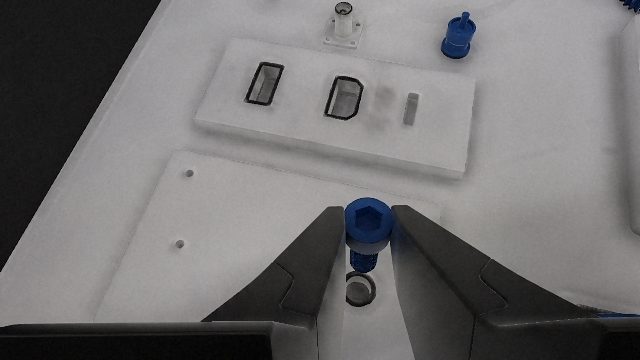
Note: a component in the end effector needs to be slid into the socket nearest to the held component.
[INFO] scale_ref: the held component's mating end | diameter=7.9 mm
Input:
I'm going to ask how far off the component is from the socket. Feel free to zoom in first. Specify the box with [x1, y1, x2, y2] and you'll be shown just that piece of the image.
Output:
[310, 210, 430, 330]
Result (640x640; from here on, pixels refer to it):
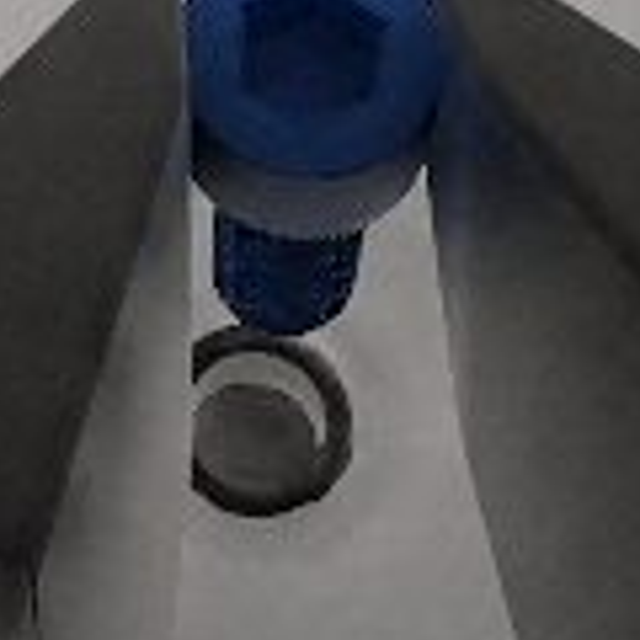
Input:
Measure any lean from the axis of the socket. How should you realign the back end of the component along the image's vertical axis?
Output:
Tilt it down
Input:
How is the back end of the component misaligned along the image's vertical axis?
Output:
Tilted up
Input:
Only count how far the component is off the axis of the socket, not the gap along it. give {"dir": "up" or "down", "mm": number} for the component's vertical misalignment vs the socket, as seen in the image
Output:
{"dir": "up", "mm": 1.6}
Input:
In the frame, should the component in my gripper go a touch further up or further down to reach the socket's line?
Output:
down
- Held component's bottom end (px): (284, 269)
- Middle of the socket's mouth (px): (255, 419)
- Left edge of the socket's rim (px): (184, 420)
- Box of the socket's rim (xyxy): [185, 350, 325, 490]
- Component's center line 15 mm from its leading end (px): (296, 161)
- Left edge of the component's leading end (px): (211, 270)
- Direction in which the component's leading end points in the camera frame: [0.04, 0.52, 0.86]
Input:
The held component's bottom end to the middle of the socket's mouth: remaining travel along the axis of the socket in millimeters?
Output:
Hard to tell from nearly end-on: about 26 to 43 mm. A look from the side would help.
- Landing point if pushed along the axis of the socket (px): (262, 395)
